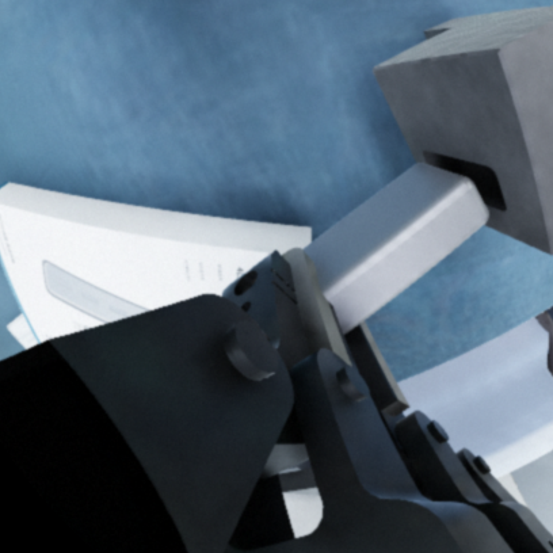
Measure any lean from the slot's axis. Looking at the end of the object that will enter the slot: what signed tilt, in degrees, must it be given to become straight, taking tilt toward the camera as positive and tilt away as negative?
-7.6°
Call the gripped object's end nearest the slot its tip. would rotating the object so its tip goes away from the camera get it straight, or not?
yes
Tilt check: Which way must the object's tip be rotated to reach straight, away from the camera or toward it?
The tip must be rotated 7.6° away from the camera.
